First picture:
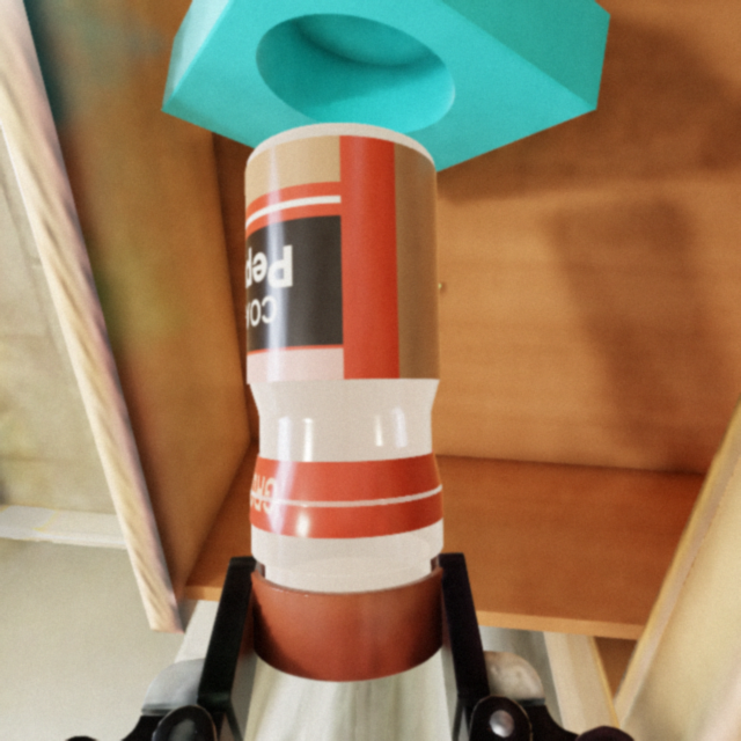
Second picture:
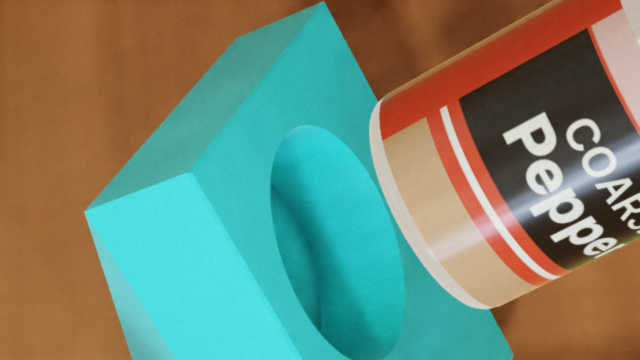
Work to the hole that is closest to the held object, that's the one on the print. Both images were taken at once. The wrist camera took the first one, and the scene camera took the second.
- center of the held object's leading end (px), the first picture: (341, 164)
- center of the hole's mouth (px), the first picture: (355, 84)
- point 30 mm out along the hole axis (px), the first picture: (338, 185)
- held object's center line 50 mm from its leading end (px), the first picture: (344, 340)
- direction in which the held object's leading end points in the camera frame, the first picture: [-0.02, -1.00, 0.05]
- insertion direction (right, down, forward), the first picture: [0.16, -0.99, 0.04]
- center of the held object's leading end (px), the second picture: (428, 207)
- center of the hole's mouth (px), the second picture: (341, 242)
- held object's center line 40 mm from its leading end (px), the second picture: (586, 124)
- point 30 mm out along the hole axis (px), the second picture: (454, 205)
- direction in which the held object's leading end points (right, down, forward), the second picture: [-0.81, 0.45, 0.37]
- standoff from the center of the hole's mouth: 24.8 mm
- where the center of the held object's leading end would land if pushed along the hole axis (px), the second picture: (335, 238)
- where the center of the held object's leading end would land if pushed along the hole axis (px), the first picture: (355, 79)

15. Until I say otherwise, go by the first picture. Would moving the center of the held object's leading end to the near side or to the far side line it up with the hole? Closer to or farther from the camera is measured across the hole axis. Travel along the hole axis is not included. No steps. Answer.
far side

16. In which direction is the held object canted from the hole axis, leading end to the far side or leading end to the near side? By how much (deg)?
far side, 1.7°

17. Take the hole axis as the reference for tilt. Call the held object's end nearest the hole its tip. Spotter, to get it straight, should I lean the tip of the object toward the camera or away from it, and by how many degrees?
Toward the camera, 1.7°

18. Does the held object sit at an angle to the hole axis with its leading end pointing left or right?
left

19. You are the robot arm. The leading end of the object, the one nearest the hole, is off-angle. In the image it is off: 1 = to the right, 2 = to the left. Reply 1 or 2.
2

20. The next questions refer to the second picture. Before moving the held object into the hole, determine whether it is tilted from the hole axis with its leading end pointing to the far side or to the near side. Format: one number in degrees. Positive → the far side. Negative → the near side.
-5.5

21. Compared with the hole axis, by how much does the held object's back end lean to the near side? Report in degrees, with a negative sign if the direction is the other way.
-5.5

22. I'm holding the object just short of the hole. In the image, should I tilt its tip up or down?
Up
